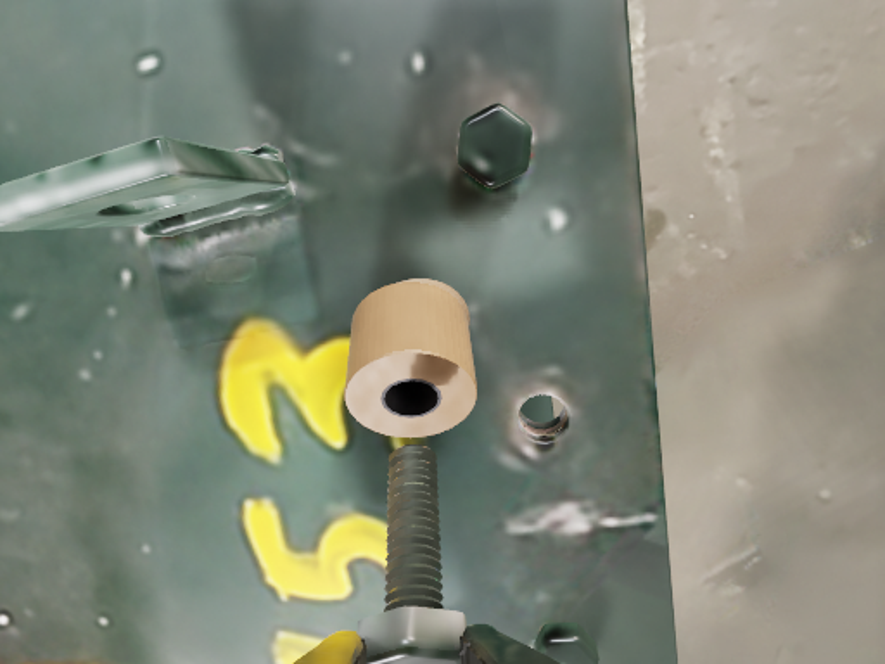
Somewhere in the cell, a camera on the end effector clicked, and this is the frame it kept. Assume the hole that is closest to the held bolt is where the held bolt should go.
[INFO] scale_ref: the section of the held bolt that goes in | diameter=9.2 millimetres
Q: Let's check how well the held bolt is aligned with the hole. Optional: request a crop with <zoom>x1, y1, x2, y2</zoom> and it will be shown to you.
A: <zoom>120, 284, 500, 664</zoom>
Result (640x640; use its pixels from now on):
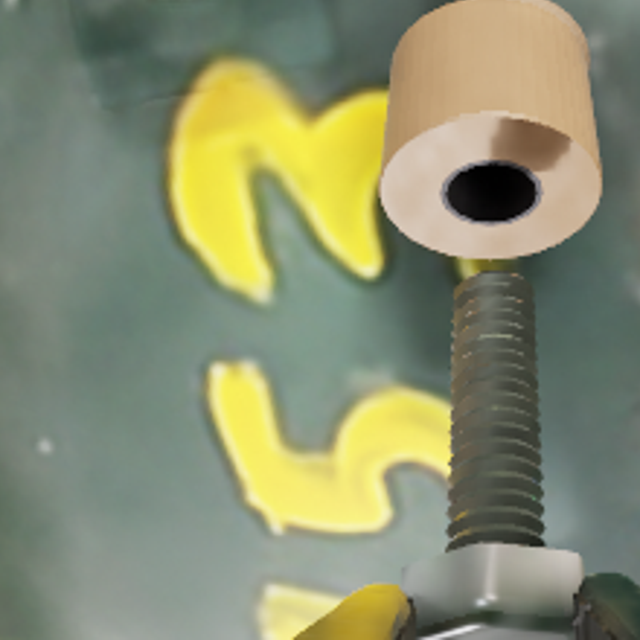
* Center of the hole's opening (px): (491, 194)
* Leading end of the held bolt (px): (493, 289)
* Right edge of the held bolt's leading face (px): (534, 288)
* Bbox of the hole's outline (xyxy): [445, 163, 537, 222]
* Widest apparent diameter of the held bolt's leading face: 82 px
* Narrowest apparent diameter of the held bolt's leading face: 45 px
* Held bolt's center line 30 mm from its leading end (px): (496, 577)
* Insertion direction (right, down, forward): [-0.06, -0.68, 0.73]
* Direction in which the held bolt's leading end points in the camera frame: [-0.05, -0.69, 0.72]
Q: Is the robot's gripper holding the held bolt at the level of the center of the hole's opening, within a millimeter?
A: No
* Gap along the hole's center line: 11.5 mm
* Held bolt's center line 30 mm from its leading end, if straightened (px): (499, 574)
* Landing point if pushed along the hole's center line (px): (492, 210)
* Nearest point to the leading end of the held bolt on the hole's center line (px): (493, 273)
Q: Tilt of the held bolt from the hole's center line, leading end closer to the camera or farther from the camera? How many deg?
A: Closer, 1.0°
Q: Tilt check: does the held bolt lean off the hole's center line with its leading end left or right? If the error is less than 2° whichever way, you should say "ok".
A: ok
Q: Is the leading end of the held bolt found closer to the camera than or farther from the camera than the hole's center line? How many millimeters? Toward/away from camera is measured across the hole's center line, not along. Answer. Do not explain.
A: Farther, 3.2 mm
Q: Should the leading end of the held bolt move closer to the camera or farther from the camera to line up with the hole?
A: Closer
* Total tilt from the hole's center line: 1.1°
